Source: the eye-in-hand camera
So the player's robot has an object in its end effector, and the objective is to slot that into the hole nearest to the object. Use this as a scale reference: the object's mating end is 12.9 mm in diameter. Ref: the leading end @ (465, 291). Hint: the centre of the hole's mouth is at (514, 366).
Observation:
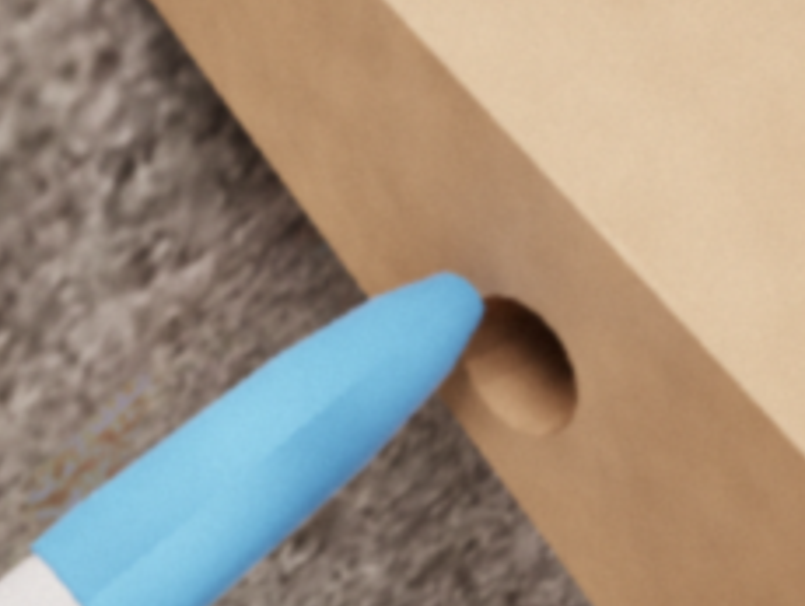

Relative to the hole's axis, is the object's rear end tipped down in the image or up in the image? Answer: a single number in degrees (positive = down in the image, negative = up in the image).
14
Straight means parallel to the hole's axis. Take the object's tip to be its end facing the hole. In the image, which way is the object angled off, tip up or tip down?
Tip up
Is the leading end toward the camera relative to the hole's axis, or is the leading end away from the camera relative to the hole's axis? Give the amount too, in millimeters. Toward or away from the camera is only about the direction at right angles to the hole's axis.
Away, 0.4 mm
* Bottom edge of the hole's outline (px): (551, 436)
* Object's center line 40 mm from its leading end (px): (154, 546)
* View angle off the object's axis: 54°
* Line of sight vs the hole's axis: 53°
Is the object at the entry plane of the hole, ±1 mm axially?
Yes
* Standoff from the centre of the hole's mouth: 0.8 mm
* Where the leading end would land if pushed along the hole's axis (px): (472, 288)
